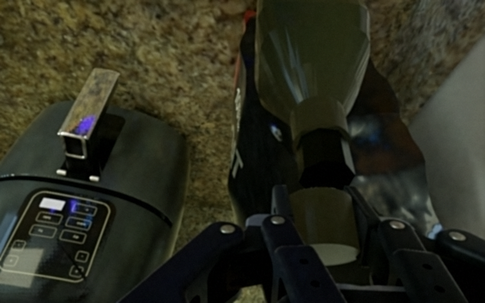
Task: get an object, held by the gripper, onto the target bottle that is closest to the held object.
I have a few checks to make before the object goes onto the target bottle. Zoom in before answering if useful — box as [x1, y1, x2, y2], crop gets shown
[220, 133, 390, 303]
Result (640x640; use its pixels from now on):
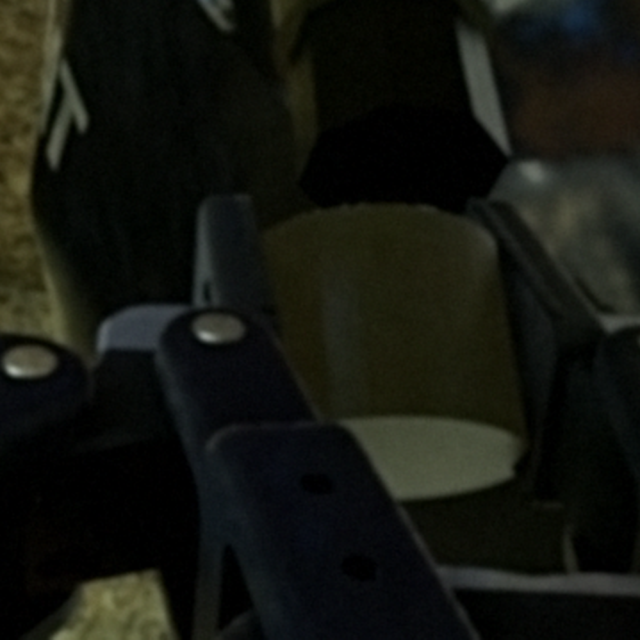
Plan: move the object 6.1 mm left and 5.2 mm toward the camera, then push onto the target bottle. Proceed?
No. That move goes the wrong way. Tilt the object's back end 9° toward the camera, pivoting on its leading end. Shift the object 6.1 mm right and 5.2 mm toward the camera. Then push it straight on.
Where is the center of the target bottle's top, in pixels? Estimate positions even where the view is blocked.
(402, 172)
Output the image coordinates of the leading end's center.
(365, 260)
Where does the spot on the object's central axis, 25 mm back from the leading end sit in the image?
(385, 457)
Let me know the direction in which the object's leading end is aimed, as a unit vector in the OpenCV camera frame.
[0.04, -0.83, 0.56]
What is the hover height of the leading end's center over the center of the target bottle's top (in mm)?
9.3 mm
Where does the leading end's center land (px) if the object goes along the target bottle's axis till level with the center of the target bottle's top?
(358, 201)
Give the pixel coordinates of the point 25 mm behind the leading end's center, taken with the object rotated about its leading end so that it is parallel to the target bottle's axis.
(387, 444)
